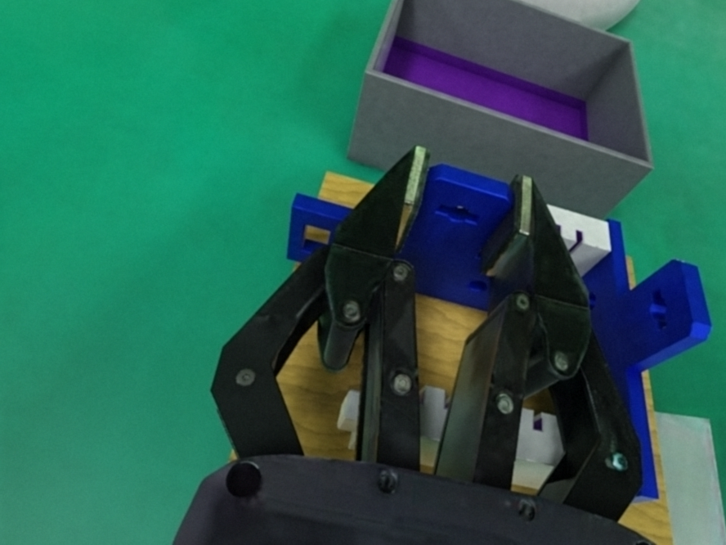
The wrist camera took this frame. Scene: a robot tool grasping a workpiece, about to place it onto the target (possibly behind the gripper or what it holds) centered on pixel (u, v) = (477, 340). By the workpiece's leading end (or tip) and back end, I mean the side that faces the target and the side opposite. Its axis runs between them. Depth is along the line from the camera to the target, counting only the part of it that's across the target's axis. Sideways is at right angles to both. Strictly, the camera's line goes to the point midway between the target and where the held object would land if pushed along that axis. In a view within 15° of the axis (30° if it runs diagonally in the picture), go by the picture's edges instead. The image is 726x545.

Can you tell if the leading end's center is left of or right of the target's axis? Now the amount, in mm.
32 mm left
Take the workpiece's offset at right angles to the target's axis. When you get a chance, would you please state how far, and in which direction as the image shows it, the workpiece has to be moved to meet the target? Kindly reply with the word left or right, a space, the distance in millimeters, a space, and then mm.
right 32 mm
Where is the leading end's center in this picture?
(414, 286)
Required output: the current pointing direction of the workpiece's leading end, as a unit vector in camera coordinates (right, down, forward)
[-0.27, 0.55, 0.79]
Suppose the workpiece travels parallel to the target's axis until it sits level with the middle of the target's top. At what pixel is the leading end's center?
(412, 289)
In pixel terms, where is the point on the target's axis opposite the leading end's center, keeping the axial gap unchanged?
(480, 337)
